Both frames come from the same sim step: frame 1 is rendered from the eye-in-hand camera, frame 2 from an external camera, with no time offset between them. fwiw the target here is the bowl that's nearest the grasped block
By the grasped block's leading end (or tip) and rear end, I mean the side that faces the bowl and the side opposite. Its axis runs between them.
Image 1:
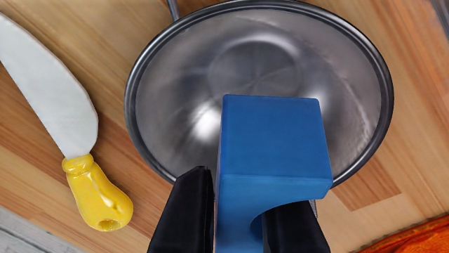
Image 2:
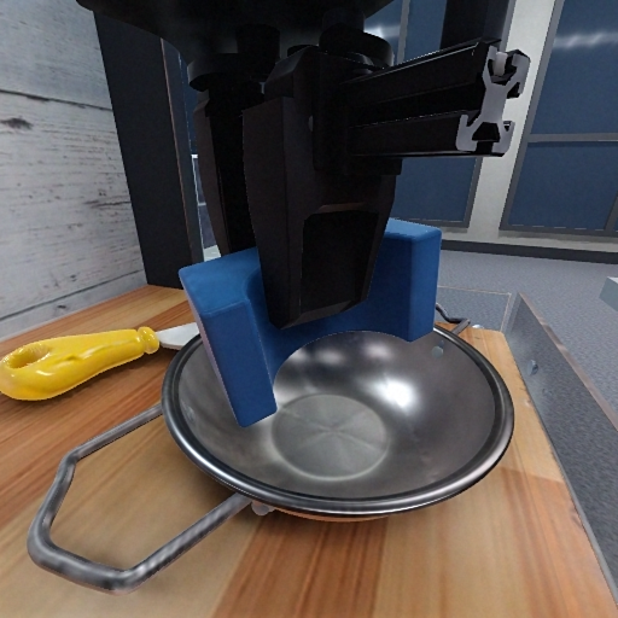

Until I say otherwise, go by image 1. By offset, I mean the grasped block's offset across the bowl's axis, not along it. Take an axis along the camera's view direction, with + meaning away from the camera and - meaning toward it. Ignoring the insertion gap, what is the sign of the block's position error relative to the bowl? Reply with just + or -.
+
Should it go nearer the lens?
Yes
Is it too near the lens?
No
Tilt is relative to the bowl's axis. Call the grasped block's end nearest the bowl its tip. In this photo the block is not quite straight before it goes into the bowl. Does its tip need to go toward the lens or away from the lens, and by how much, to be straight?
Away from the lens, 10°
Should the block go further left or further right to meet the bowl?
left
